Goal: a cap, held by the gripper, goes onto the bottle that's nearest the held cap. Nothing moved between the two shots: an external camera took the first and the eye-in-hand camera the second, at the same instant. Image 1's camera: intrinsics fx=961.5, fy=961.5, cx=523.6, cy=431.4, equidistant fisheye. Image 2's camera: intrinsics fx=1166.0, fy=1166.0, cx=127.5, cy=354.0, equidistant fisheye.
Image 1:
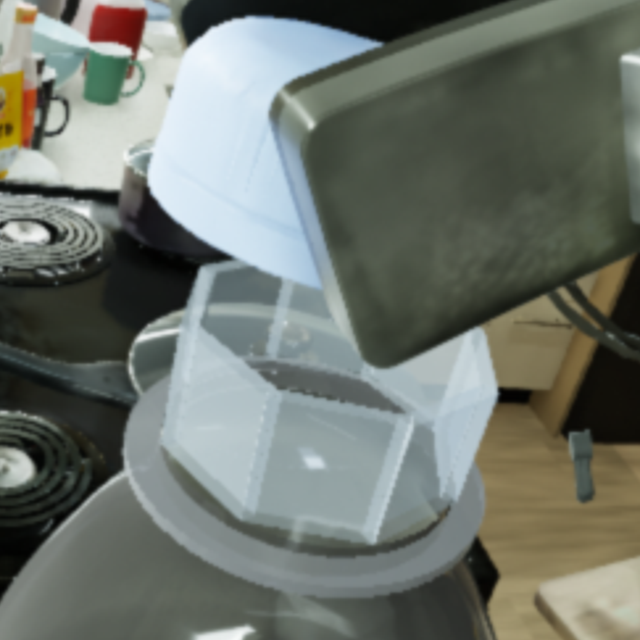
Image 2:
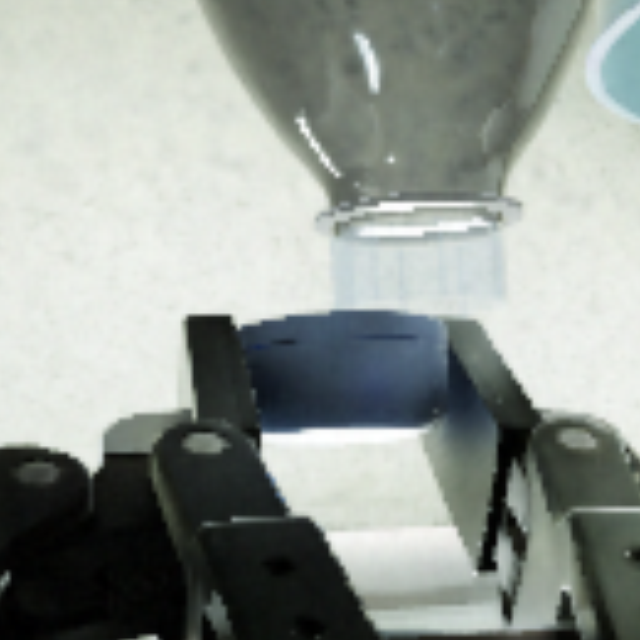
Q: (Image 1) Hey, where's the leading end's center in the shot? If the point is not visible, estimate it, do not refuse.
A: [319, 218]
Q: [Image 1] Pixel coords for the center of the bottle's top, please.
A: [342, 325]
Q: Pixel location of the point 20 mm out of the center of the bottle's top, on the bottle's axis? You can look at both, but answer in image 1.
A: [413, 89]
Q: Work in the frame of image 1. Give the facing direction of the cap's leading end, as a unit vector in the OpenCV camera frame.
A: [-0.39, 0.80, 0.45]
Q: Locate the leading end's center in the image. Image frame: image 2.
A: [335, 331]
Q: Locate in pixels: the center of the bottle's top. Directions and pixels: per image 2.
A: [423, 310]
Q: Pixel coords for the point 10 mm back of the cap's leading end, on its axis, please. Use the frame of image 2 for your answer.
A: [339, 400]
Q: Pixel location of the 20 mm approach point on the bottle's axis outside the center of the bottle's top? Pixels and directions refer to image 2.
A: [428, 445]
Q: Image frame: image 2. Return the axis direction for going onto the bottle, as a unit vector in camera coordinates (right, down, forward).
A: [-0.02, -1.00, 0.09]
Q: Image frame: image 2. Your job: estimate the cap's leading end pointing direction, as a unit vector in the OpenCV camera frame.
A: [-0.02, -0.99, 0.17]
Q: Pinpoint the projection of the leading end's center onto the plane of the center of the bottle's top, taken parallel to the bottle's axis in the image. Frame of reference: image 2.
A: [334, 309]
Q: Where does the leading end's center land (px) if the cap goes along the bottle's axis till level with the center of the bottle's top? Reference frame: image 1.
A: [310, 250]
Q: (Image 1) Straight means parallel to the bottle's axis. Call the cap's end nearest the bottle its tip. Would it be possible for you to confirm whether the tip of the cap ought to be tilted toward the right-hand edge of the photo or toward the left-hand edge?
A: It ought to be tilted toward the right-hand edge.
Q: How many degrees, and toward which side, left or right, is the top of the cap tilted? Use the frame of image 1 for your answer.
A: 4 degrees, right
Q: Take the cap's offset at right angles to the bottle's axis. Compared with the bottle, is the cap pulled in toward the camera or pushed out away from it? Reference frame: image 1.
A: Pushed out
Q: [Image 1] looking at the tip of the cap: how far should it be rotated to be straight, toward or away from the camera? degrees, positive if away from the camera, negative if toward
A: +2°
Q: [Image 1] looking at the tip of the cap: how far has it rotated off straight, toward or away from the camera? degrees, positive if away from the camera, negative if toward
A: -2°
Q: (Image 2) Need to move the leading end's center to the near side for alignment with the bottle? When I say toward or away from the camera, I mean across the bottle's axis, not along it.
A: no
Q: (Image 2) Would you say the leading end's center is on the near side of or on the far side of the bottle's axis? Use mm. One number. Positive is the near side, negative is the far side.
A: 5
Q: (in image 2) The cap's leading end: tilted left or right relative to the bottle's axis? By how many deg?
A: left, 1 degree
